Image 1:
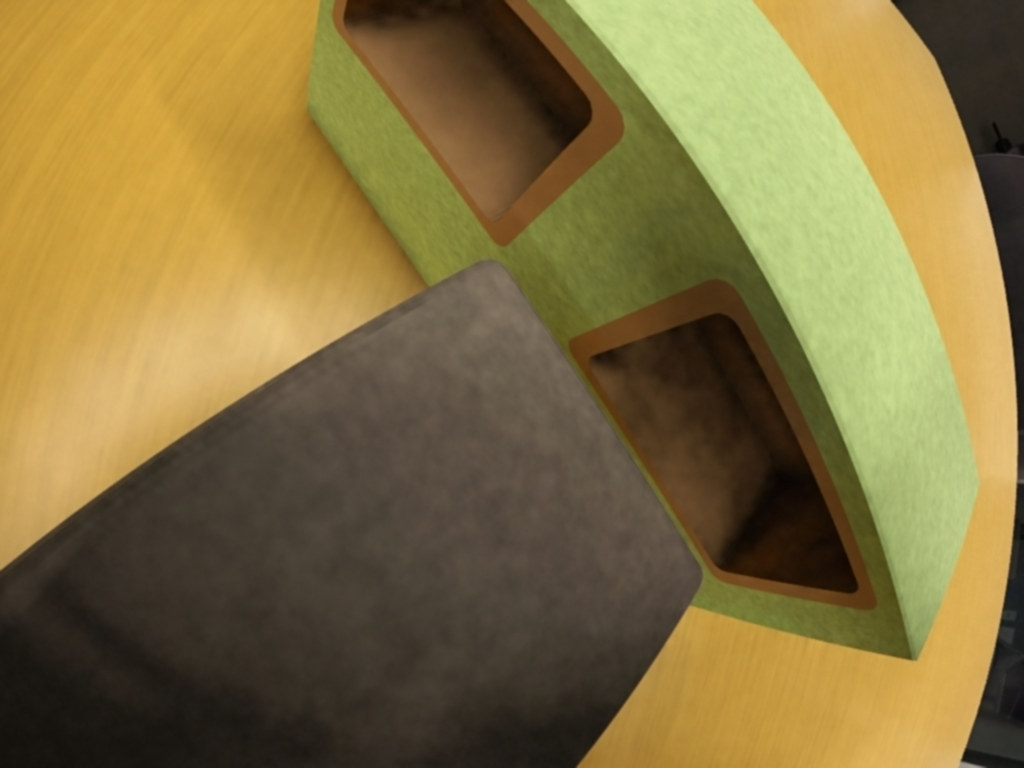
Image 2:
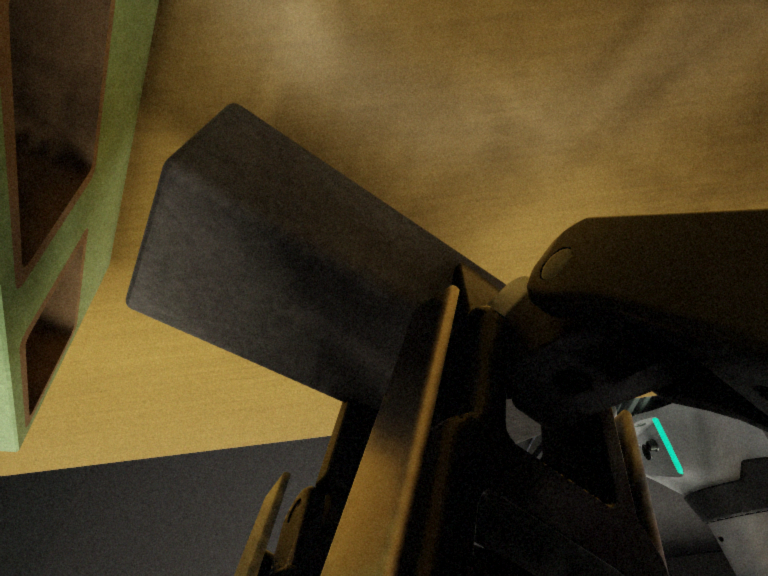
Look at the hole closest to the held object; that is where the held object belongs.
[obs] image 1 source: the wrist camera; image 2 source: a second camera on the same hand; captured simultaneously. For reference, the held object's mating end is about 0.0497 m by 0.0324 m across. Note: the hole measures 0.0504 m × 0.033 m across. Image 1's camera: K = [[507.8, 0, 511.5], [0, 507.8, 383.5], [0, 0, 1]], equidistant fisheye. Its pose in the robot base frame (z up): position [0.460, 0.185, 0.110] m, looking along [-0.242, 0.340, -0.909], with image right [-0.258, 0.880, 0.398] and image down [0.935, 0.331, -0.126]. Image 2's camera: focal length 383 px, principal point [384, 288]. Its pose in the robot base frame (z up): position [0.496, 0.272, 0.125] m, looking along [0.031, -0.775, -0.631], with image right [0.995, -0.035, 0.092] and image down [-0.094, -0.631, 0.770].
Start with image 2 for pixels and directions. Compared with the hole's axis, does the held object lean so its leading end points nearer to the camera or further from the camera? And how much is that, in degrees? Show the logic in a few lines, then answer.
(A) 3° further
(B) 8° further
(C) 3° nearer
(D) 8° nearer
If it were straight, the held object would be seen about 88° from end-on
It's seen about 80° from end-on
Its back end leans 88 - 80 = 8° nearer to the camera, so its leading end points further from the camera
So: B
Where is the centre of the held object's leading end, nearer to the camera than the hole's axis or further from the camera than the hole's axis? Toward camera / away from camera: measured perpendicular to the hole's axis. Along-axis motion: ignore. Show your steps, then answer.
Image 2: leading end at [173, 206], hole at [66, 113]
Image 1: leading end at [542, 449], hole at [726, 476]
Let g be the gap along the axis, d the offset away from image 2's camera, and s the offset downward in image 2
s ≈ 9.5 mm
In image 2 it looks 22.7 mm out along the axis: 0.97 g + 0.25 d - 0.01 s = 22.7
In image 1 it looks -21.7 mm across the axis (right is positive): -0.97 d - 0.23 s = -21.7
Solving: g = 18.3 mm, d = 20.1 mm
So: Further
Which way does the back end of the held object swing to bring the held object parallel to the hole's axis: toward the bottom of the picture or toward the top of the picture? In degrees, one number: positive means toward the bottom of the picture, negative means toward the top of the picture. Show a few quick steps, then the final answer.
Leading end at [173, 206]
50 mm back along its center line: [350, 300]
If it were straight, that would be at [354, 271]
The difference has a component of 26.7 px toward the bottom of the picture
At about 3.41 px/mm, that's 26.7 / 3.41 = 7.8 mm
Its back end leans asin(7.8 / 50) = 9° that way, so its leading end points toward the top of the picture
So: -9
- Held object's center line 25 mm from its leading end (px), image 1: [412, 572]
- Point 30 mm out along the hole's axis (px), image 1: [596, 623]
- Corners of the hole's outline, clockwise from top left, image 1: [583, 358], [729, 307], [861, 595], [717, 570]
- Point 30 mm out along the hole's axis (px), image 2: [244, 187]
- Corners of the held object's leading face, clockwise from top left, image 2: [160, 159], [231, 96], [180, 232], [119, 307]
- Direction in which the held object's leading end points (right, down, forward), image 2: [-0.82, -0.46, -0.34]
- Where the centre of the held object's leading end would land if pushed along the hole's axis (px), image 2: [80, 172]
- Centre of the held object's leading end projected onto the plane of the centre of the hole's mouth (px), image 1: [625, 375]
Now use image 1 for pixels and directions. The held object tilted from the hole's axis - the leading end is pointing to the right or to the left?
Left
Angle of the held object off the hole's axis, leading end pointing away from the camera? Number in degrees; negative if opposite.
+12
